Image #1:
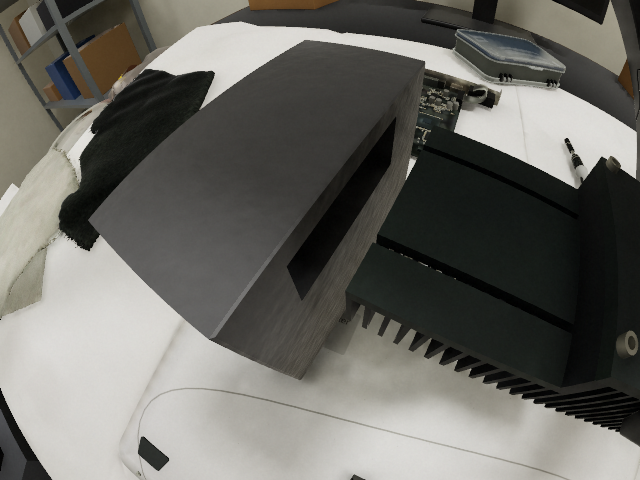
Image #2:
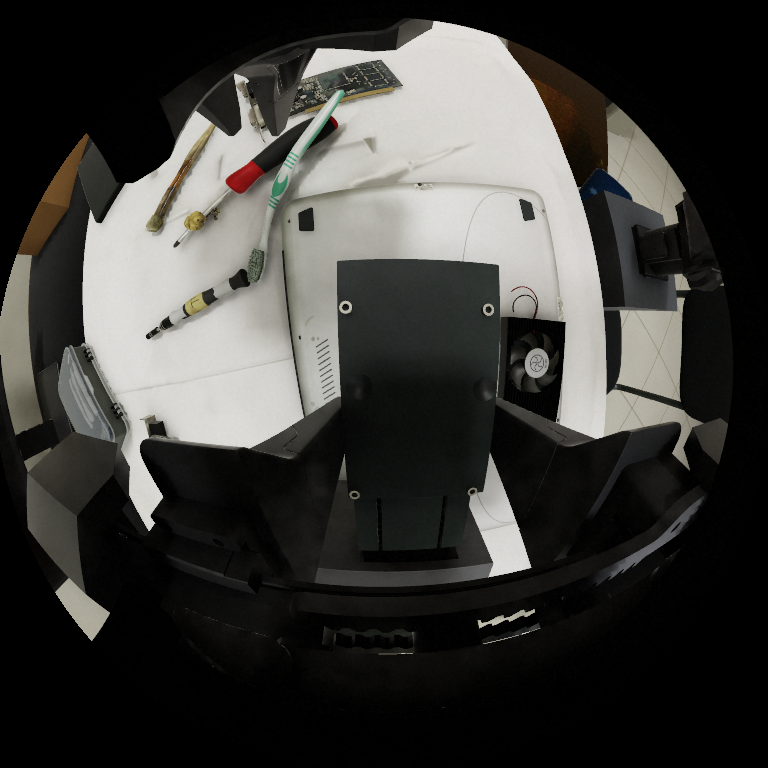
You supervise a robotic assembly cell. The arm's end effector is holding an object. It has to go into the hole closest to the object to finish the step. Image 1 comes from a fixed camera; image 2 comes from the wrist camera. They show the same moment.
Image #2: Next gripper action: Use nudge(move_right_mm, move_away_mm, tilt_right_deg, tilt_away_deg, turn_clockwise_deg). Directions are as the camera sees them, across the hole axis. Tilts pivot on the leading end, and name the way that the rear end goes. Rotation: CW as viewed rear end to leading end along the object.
nudge(0.3, 1.7, 1, 1, 0)
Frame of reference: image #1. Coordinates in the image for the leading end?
[397, 212]
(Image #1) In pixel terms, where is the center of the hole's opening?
[354, 200]
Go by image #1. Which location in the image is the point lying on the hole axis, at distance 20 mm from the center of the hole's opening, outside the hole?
[422, 229]
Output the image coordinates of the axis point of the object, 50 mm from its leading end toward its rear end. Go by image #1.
[562, 288]
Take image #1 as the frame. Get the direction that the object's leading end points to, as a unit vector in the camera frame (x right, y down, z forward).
[-0.86, -0.39, 0.34]
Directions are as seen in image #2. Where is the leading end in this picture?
[409, 537]
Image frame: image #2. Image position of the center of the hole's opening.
[408, 549]
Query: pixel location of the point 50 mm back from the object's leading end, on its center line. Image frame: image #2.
[412, 464]
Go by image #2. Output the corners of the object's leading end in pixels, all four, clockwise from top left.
[361, 526], [453, 523], [460, 545], [358, 550]
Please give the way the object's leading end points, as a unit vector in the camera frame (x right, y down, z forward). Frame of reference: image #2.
[0.01, 0.98, 0.22]
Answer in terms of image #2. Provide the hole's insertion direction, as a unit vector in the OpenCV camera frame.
[0.00, 0.98, 0.21]
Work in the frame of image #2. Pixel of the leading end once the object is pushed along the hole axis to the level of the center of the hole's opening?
[408, 551]
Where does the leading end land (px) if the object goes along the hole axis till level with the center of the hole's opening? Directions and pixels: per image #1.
[354, 195]
